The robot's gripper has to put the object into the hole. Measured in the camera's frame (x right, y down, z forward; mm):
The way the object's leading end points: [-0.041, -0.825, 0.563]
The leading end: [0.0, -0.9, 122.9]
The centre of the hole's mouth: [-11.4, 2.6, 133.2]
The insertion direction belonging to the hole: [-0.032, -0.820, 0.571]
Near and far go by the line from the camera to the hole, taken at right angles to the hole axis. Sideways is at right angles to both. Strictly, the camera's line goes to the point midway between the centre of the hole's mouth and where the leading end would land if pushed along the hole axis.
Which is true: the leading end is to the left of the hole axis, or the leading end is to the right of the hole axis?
Right
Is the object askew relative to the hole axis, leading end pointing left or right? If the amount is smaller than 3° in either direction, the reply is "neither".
neither
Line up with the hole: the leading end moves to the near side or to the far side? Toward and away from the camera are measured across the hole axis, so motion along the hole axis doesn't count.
Far side
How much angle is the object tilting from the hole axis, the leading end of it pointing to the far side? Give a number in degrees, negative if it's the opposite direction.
-1
